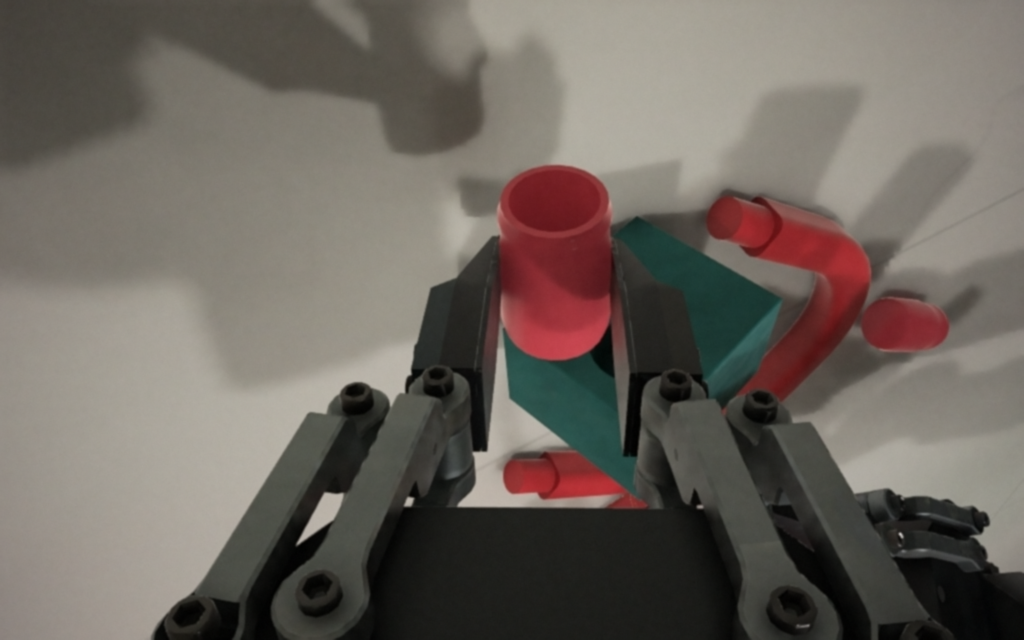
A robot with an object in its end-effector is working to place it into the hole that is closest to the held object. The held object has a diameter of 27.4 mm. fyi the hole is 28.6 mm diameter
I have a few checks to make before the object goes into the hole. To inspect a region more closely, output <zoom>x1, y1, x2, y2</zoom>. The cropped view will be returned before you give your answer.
<zoom>380, 60, 810, 490</zoom>
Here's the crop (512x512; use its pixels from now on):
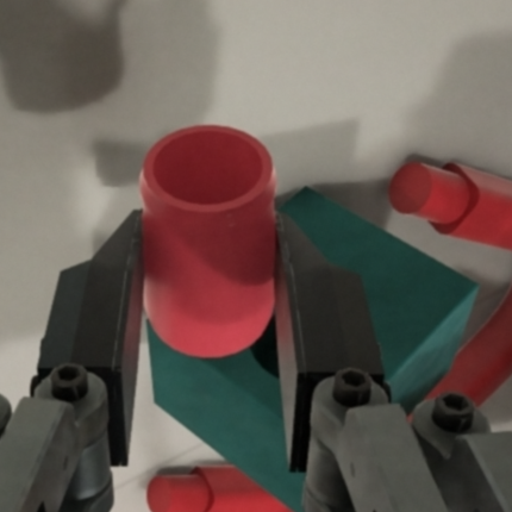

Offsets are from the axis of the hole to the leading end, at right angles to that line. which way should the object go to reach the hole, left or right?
right

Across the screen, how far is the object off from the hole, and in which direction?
22.5 mm to the left

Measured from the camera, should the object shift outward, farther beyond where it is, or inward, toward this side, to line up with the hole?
Outward

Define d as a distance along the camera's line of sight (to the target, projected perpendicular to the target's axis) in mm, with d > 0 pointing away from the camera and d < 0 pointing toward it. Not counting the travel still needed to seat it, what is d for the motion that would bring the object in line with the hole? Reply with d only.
20.1

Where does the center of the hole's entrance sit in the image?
(304, 338)

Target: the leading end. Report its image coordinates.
(209, 313)

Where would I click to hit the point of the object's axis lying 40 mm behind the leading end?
(207, 174)

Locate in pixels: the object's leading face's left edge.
(149, 309)

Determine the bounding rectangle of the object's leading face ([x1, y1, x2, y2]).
[149, 268, 269, 361]

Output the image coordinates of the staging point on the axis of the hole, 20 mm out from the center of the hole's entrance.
(310, 288)

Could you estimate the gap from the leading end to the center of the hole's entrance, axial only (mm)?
33.2 mm

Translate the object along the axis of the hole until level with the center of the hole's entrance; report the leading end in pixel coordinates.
(210, 397)

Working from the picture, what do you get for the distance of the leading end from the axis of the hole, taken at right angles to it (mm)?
30.2 mm
